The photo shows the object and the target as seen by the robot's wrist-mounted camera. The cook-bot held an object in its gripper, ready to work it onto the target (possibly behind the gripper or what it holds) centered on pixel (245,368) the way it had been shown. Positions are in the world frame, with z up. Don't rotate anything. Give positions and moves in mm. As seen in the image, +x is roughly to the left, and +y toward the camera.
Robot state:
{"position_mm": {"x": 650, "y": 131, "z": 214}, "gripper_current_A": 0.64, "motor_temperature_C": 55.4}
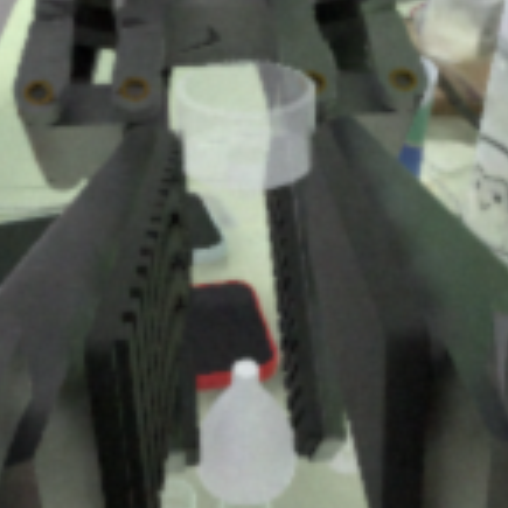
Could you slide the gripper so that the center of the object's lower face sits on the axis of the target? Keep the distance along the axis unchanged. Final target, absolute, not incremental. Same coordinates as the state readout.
{"x": 650, "y": 129, "z": 214}
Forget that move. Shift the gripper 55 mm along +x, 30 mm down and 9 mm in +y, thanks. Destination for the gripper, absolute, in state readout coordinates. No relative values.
{"x": 705, "y": 140, "z": 184}
